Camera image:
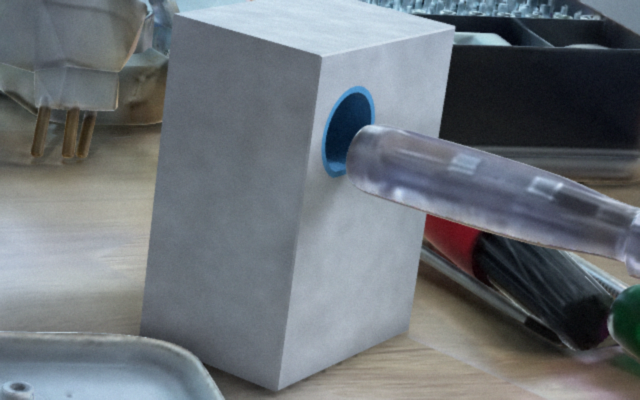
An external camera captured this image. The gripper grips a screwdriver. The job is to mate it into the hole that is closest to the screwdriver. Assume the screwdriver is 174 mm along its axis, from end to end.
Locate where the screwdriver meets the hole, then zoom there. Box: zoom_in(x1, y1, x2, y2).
zoom_in(270, 0, 640, 370)
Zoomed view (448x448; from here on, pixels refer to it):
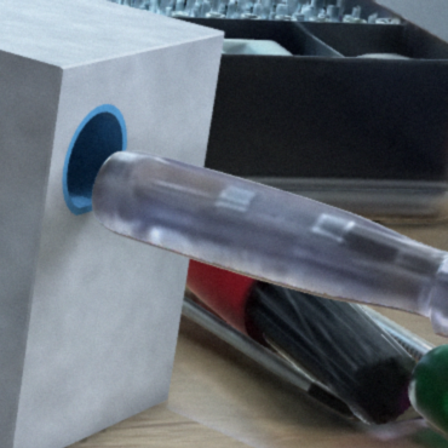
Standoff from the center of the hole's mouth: 3.5 mm
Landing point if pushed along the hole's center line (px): (92, 181)
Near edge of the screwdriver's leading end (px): (88, 180)
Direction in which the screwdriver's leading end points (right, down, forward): [-0.81, -0.26, 0.52]
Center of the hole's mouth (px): (95, 160)
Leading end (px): (107, 186)
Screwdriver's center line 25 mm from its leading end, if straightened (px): (217, 220)
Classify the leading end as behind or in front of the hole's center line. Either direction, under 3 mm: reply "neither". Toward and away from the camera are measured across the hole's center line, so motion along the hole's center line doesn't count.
neither
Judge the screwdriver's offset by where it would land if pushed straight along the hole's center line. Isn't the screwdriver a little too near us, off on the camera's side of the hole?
No
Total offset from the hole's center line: 4.3 mm
